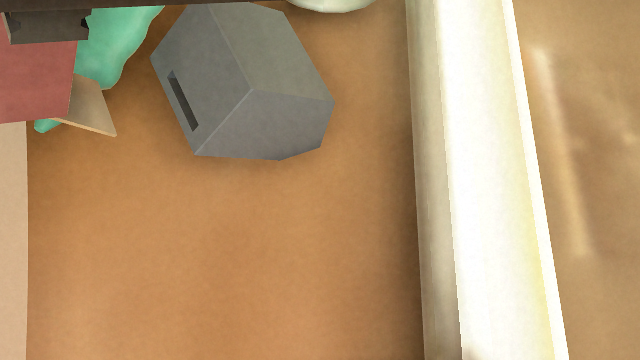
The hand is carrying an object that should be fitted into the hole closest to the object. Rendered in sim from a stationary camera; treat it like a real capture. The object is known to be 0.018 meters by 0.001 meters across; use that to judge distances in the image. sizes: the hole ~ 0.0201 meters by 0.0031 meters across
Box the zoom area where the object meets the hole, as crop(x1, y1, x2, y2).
crop(60, 10, 280, 230)
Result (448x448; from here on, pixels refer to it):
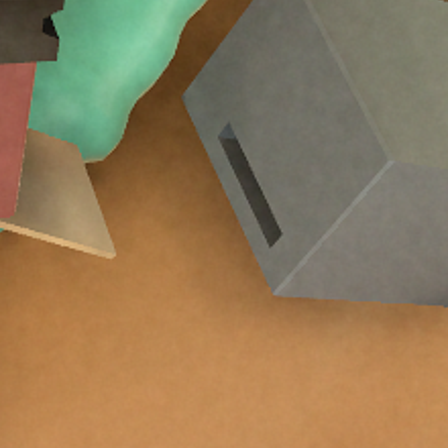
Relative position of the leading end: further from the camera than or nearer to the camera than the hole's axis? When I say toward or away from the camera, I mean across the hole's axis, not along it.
further
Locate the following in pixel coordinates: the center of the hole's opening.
(249, 184)
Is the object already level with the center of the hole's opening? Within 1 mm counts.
no
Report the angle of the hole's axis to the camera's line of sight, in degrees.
52
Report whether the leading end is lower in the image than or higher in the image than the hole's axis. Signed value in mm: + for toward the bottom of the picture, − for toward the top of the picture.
5
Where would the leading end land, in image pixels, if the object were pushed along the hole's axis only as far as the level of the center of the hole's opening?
(237, 216)
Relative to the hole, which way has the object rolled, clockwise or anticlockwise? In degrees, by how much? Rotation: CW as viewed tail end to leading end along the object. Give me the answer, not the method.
1° clockwise
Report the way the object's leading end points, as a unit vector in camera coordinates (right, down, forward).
[0.54, 0.17, 0.82]
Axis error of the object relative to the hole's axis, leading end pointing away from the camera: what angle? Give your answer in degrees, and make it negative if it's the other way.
6
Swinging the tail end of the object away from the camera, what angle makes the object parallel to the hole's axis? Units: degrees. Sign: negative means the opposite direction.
6
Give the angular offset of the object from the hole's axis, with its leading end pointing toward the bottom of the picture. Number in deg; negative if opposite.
10
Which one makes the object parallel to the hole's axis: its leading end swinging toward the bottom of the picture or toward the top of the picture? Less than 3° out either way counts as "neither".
up
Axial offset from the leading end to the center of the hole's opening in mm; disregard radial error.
23 mm
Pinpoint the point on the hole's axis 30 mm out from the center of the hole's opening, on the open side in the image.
(53, 158)
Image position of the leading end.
(94, 201)
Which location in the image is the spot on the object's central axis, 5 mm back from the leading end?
(62, 191)
